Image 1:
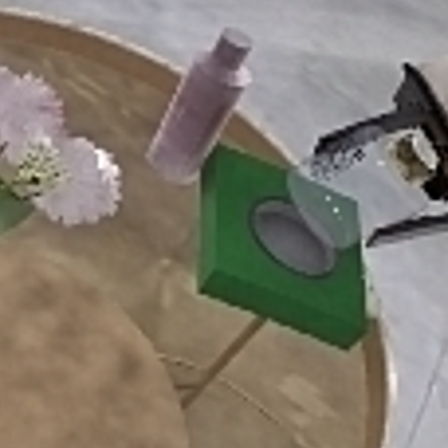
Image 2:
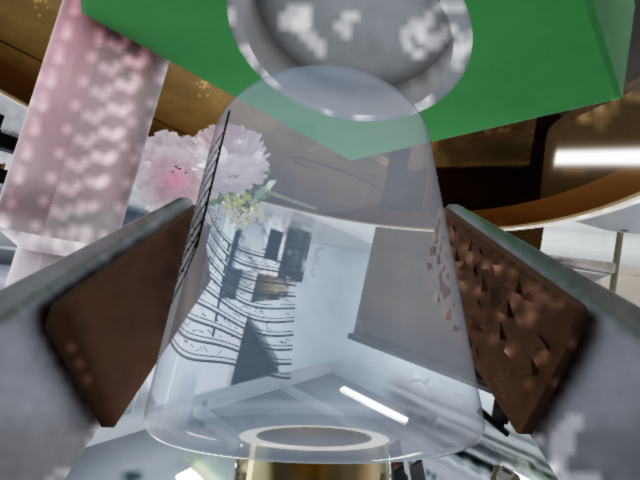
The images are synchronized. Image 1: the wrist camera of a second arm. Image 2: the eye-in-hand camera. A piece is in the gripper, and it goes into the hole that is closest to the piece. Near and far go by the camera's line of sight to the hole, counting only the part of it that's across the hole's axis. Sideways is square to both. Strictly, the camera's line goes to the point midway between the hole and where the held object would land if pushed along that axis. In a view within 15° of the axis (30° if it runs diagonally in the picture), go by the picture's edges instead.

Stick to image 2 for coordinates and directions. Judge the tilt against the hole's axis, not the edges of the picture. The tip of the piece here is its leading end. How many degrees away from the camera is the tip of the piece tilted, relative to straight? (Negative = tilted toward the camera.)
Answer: 22°

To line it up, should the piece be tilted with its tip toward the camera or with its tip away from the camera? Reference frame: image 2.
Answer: Tilt it 22° with its tip toward the camera.

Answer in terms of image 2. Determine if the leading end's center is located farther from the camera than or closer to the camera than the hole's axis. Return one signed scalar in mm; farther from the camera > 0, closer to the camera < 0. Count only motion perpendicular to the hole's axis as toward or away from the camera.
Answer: +0.6

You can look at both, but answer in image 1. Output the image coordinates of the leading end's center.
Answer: [316, 209]

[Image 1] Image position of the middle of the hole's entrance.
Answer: [295, 236]

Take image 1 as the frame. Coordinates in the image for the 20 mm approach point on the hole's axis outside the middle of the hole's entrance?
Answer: [307, 221]

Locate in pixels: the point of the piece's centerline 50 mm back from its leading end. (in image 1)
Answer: [371, 180]

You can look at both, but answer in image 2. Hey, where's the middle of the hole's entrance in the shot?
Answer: [344, 59]

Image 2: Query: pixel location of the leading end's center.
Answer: [321, 159]

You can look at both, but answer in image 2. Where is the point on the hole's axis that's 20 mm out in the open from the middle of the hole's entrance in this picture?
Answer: [331, 114]

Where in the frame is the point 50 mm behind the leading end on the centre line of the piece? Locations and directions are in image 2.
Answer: [317, 313]

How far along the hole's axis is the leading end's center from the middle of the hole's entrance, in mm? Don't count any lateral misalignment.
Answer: 35.4 mm

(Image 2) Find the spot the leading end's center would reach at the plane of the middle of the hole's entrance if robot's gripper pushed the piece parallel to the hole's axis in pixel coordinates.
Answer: [344, 60]

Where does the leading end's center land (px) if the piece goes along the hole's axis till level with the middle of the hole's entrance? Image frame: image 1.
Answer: [294, 237]
